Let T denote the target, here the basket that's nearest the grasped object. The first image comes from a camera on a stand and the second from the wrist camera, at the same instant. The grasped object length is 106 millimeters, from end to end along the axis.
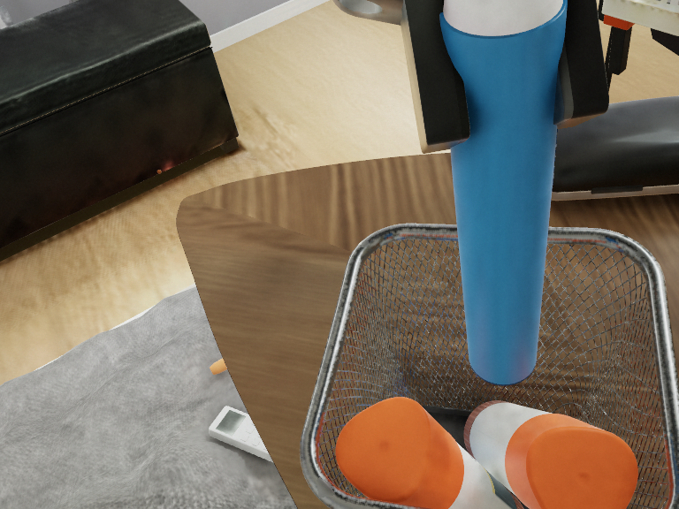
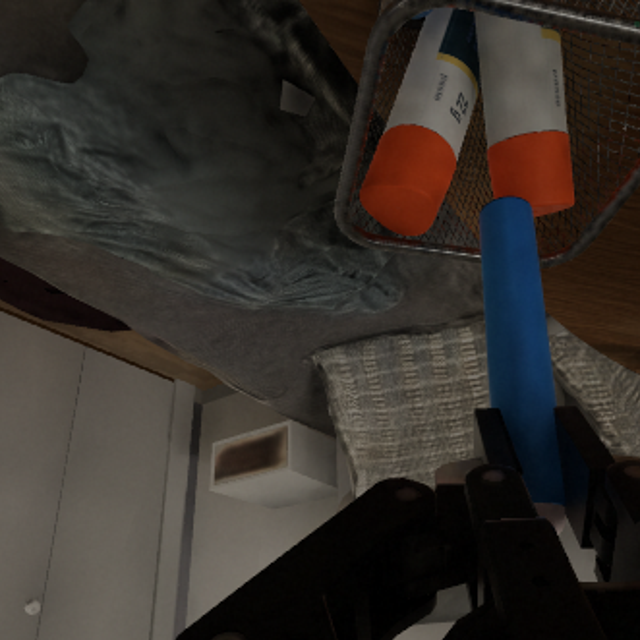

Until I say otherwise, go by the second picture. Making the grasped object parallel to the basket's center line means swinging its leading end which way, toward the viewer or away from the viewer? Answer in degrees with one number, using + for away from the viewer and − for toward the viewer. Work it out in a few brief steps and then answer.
If it were straight, the grasped object would be seen about 51° from end-on
It's seen about 49° from end-on
Its back end leans 51 - 49 = 2° toward the viewer, so its leading end points away from the viewer
=> -2
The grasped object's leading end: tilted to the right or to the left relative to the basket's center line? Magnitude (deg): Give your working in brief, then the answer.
Leading end at (505, 215)
50 mm back along its center line: (517, 351)
If it were straight, that would be at (520, 353)
The difference has a component of 1.8 px to the left
At about 3.52 px/mm, that's 1.8 / 3.52 = 0.5 mm
Its back end leans asin(0.5 / 50) = 1° that way, so its leading end points to the right
=> 1° right
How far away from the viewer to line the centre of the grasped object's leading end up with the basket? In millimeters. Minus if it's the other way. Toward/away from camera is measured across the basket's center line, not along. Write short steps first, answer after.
The second picture: leading end at (505, 215), basket at (500, 166)
The first picture: leading end at (502, 356), basket at (488, 353)
Let g be the gap along the axis, d the offset away from the second picture's camera, and s the offset to the right in the second picture
s ≈ 0.0 mm
In the second picture it looks 14.8 mm out along the axis: 0.73 g + 0.68 d = 14.8
In the first picture it looks -0.7 mm out along the axis: 0.51 g - 0.79 d + 0.34 s = -0.7
Solving: g = 12.1 mm, d = 8.7 mm
=> -8.7
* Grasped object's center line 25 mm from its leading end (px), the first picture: (502, 299)
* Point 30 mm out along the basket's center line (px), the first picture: (488, 290)
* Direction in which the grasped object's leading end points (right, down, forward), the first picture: [0.19, 0.65, 0.73]
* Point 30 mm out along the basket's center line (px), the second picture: (508, 244)
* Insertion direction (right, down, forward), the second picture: [-0.01, -0.93, 0.37]
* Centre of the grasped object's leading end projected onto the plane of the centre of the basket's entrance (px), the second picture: (502, 185)
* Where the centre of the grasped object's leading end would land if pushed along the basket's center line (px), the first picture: (501, 379)
